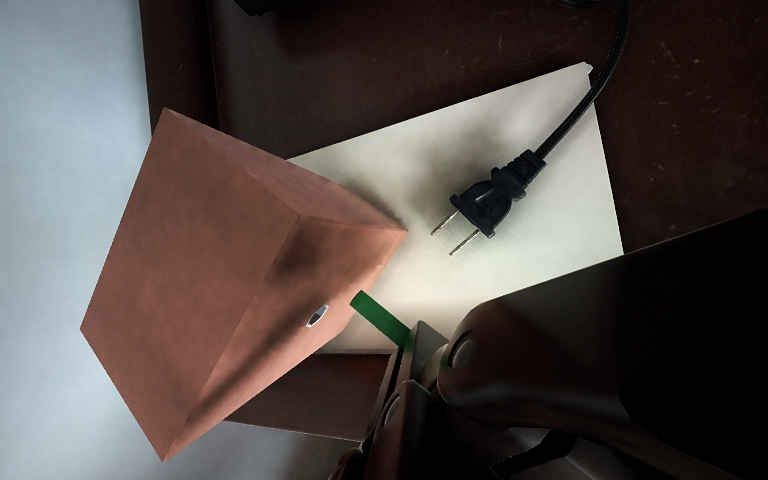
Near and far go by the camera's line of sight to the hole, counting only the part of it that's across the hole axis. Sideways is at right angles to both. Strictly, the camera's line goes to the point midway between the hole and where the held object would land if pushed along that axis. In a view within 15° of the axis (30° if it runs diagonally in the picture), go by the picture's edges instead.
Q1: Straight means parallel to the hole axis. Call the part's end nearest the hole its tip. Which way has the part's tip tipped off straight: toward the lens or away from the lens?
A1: Toward the lens, by 5°.
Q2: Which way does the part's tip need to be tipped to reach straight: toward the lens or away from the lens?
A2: Away from the lens, by 5°.
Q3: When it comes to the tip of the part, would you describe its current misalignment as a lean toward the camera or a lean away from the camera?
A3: Toward
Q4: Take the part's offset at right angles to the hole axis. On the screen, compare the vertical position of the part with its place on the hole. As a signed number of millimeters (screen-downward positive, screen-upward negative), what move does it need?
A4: +13 mm
